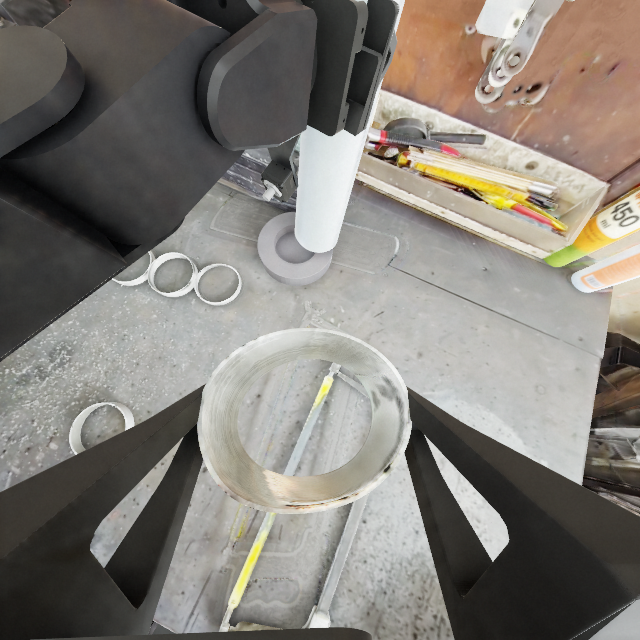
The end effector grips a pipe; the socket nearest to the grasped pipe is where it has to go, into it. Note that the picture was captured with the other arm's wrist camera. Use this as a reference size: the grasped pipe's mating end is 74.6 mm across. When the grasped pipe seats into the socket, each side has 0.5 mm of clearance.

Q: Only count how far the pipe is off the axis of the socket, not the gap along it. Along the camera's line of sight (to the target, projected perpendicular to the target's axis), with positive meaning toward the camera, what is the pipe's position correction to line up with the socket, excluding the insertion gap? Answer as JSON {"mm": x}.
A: {"mm": 11.4}
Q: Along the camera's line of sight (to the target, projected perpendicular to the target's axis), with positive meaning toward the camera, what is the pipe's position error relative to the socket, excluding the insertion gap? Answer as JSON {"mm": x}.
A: {"mm": -11.4}
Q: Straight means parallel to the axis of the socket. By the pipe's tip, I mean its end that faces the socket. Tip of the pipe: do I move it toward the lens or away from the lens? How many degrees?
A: Away from the lens, 11°
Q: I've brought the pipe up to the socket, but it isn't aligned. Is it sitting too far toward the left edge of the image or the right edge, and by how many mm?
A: The right edge, 34.7 mm
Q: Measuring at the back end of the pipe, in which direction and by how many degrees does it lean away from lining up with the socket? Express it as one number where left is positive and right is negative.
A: -5°
